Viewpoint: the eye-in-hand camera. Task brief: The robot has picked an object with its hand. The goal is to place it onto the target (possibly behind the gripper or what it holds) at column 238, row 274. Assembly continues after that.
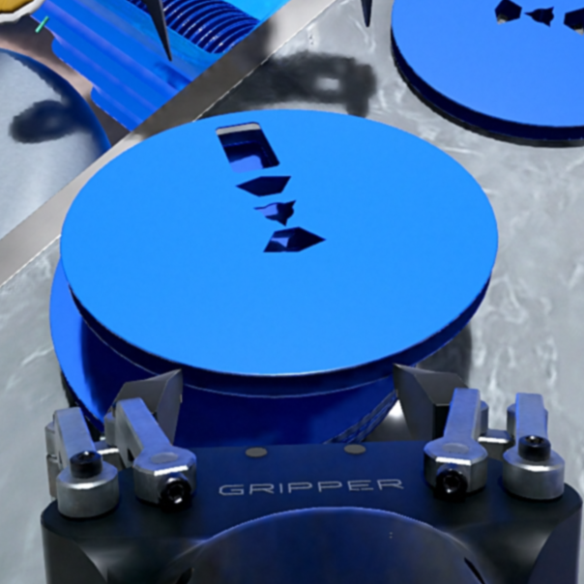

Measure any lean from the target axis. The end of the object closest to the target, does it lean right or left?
It leans left.

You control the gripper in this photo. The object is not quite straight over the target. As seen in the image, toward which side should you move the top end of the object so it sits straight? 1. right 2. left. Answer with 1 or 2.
2

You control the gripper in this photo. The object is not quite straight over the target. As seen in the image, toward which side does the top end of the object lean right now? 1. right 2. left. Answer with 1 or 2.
1

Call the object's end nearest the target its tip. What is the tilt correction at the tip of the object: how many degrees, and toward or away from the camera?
16° away from the camera

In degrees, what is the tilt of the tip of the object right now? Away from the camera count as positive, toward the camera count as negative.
-16°

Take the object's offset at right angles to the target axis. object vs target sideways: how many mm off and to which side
21.2 mm, right

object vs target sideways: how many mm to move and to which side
21.2 mm, left

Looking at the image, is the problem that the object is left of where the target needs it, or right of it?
It's right of it.
